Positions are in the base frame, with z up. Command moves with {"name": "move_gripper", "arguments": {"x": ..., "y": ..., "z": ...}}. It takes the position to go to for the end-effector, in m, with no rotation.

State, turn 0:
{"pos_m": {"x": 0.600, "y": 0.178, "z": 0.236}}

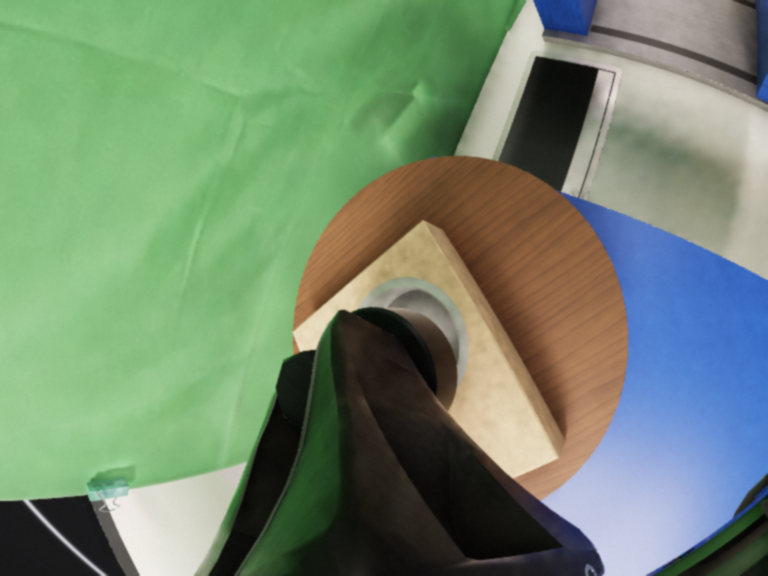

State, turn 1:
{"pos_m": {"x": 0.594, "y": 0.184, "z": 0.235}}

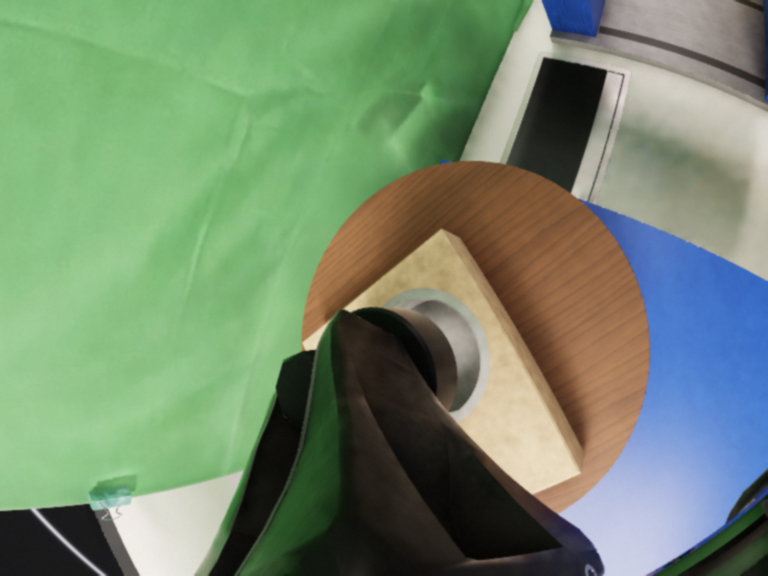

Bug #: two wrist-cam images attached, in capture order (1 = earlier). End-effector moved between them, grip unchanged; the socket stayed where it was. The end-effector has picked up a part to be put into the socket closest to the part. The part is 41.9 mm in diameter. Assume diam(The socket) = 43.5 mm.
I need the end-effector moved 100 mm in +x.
{"name": "move_gripper", "arguments": {"x": 0.694, "y": 0.184, "z": 0.235}}

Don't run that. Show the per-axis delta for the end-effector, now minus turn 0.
{"x": -0.006, "y": 0.006, "z": -0.001}
